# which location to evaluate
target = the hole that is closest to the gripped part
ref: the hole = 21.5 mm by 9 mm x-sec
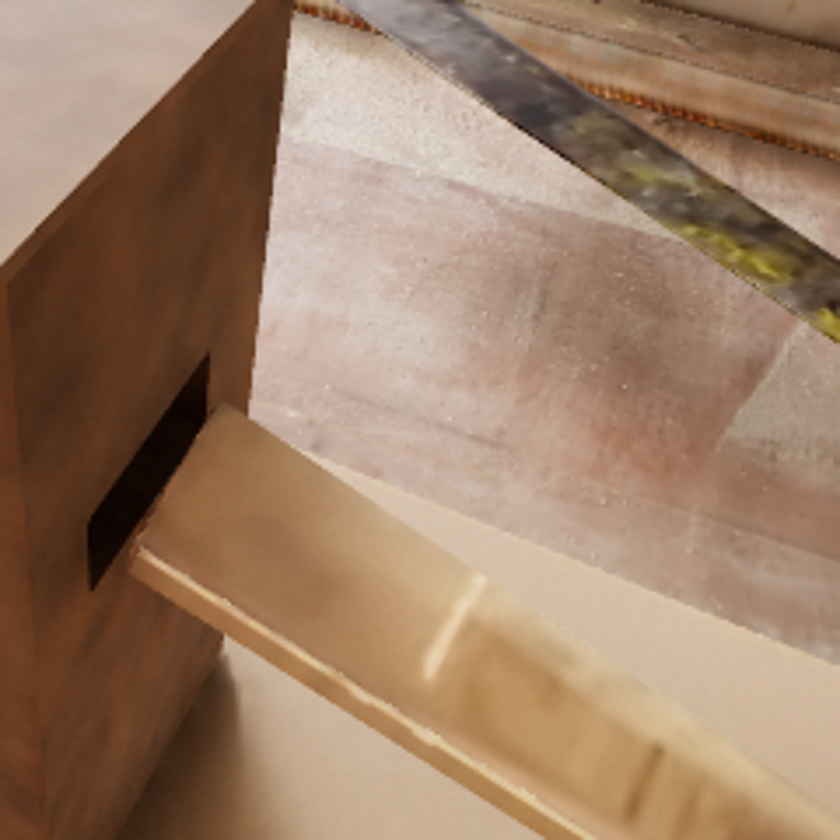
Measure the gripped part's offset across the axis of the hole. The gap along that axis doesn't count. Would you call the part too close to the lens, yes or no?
Yes
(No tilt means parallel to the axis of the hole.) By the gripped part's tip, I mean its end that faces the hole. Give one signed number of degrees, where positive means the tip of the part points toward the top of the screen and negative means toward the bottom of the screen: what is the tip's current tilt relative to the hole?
12
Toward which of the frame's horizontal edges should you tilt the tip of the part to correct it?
Toward the bottom edge
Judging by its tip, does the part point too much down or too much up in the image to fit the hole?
up
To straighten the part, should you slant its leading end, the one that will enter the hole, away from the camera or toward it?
away
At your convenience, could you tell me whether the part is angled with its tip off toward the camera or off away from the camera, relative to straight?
Toward
